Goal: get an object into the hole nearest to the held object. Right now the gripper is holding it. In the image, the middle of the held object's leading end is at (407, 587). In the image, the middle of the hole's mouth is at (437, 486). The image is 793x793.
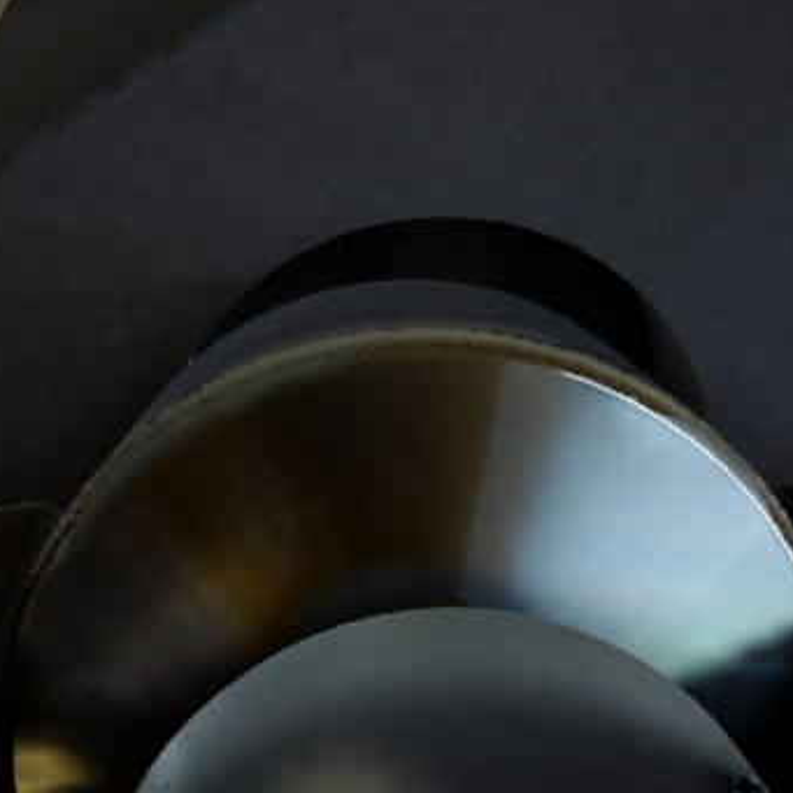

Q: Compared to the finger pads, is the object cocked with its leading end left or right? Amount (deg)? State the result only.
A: 2° left

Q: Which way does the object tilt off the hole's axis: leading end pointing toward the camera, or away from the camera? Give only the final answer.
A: Away

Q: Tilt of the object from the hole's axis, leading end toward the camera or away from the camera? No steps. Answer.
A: Away

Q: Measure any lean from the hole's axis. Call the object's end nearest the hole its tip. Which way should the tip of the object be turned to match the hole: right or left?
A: Right

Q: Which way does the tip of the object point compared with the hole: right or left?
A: Left
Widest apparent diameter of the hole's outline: 553 px
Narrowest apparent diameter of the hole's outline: 494 px
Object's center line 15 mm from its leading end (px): (423, 709)
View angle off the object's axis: 21°
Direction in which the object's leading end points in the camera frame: [-0.04, -0.16, 0.99]
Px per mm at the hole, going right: 15.0
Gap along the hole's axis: 11.5 mm
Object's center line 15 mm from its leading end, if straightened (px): (420, 762)
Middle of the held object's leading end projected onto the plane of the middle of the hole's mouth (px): (400, 496)
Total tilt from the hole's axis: 10°
